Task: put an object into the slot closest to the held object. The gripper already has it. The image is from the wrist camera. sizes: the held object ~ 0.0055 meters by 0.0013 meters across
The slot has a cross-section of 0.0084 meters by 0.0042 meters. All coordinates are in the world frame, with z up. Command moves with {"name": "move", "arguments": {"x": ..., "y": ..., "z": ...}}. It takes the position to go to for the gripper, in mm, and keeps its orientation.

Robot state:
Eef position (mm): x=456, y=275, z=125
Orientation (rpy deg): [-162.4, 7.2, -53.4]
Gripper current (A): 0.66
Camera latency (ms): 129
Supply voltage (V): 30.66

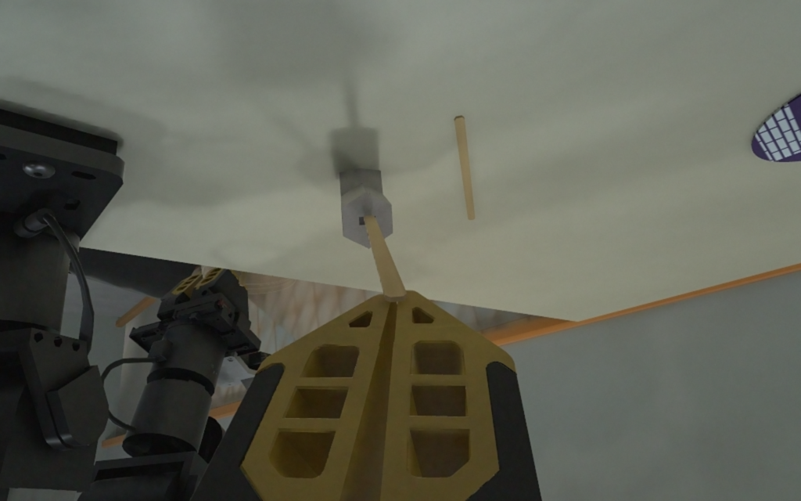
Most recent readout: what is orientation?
[-162.4, 7.2, -53.4]
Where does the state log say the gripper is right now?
x=456, y=275, z=125
